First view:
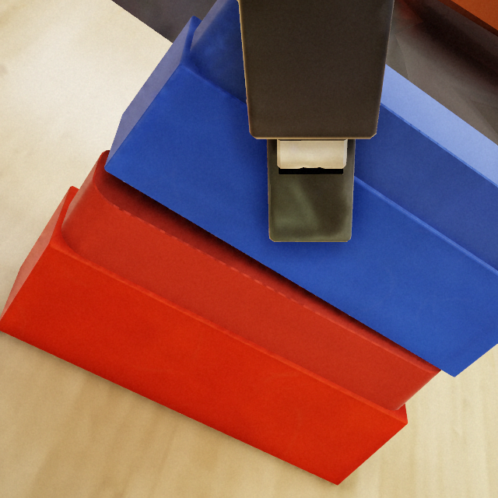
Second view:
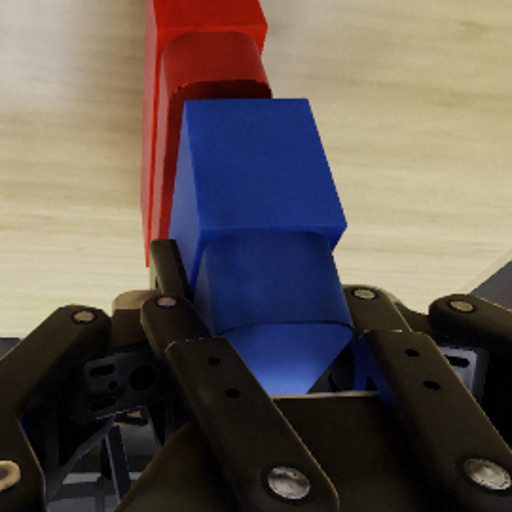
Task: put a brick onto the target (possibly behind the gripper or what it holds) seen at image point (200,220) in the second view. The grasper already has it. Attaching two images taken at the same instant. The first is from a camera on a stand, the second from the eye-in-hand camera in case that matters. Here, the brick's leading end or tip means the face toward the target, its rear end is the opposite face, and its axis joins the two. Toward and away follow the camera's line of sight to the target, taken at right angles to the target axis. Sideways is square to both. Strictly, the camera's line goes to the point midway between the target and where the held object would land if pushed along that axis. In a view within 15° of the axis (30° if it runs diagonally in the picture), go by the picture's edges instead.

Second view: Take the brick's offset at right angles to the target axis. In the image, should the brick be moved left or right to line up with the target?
Left

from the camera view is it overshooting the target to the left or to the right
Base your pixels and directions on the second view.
to the right

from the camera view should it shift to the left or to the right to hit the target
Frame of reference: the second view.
to the left

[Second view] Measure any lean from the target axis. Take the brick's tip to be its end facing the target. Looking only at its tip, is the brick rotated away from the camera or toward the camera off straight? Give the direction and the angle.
Toward the camera, 2°

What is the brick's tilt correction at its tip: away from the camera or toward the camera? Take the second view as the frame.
The tip needs 2° away from the camera.

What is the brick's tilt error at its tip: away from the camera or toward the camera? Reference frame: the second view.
The tip is off by 2° toward the camera.

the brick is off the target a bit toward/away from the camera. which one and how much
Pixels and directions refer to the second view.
away, 3.1 mm

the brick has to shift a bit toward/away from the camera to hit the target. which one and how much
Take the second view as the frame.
toward, 3.1 mm

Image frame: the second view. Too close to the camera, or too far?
Too far.

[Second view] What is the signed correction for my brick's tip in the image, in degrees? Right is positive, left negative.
-2°

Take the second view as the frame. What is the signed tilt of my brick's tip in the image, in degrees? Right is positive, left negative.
2°
